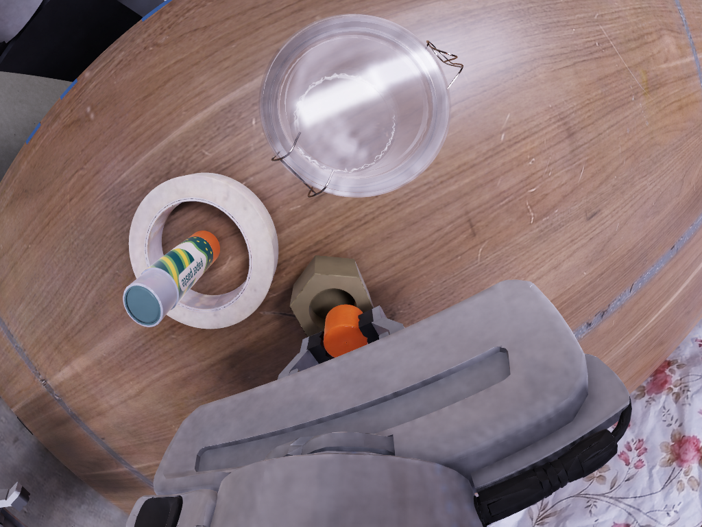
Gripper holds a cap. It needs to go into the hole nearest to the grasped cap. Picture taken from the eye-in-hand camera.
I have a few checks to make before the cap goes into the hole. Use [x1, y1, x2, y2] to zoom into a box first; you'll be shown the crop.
[260, 230, 400, 370]
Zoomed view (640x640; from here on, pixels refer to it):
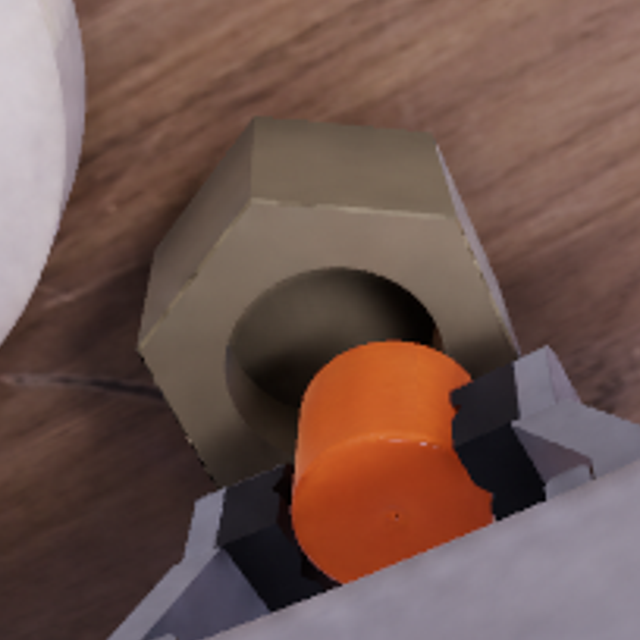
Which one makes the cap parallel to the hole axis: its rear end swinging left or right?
right
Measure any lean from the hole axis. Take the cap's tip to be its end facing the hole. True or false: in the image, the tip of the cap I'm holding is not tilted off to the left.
True
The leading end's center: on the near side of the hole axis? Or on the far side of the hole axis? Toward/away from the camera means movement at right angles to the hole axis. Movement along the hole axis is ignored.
far side
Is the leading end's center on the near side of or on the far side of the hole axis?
far side
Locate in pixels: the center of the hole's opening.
[335, 368]
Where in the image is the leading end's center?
[392, 421]
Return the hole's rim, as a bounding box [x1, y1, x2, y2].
[225, 268, 445, 460]
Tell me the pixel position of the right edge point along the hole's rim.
[445, 355]
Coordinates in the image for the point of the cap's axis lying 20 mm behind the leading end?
[392, 501]
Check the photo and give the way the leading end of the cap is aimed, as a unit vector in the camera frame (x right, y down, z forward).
[-0.02, -0.37, 0.93]
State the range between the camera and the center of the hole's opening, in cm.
21.0 cm
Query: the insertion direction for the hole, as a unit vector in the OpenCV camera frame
[-0.09, -0.34, 0.94]
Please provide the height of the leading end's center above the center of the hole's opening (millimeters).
6.8 mm
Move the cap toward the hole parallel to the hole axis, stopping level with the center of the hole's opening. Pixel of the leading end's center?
[389, 397]
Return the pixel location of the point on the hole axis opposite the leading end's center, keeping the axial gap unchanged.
[337, 390]
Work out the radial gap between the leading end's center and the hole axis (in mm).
9.5 mm
